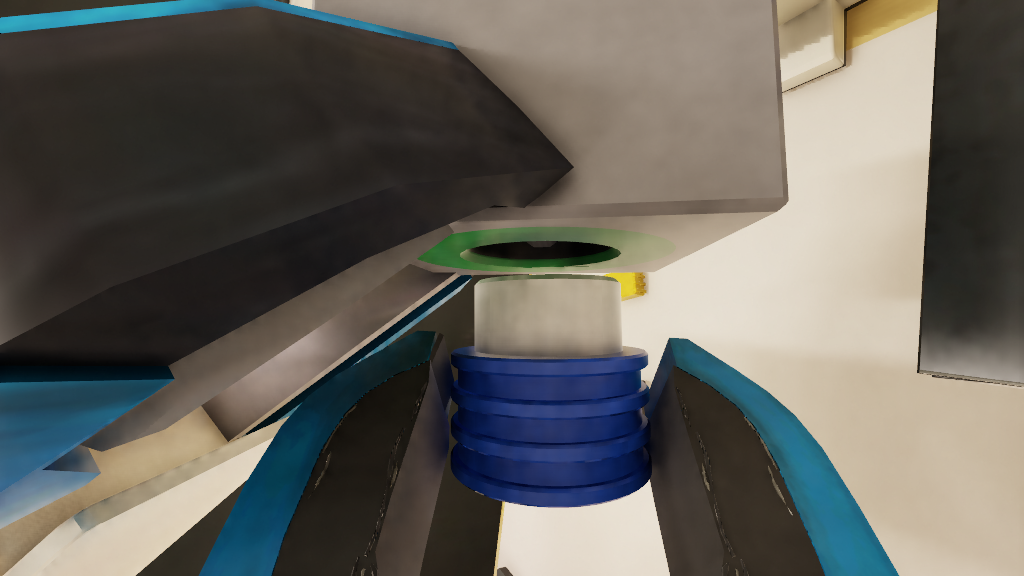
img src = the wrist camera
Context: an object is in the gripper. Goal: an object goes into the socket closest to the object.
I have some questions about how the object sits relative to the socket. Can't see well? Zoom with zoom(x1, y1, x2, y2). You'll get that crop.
zoom(400, 190, 720, 510)
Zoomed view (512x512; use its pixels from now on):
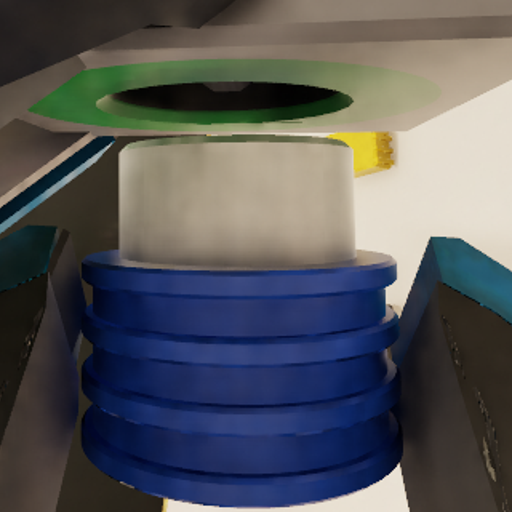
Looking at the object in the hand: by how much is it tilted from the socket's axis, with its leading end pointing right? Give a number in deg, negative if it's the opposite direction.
0
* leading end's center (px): [234, 146]
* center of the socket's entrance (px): [221, 105]
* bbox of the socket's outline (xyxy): [100, 81, 344, 121]
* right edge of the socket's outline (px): [344, 102]
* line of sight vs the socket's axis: 81 degrees
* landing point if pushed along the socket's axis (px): [233, 103]
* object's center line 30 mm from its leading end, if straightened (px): [238, 366]
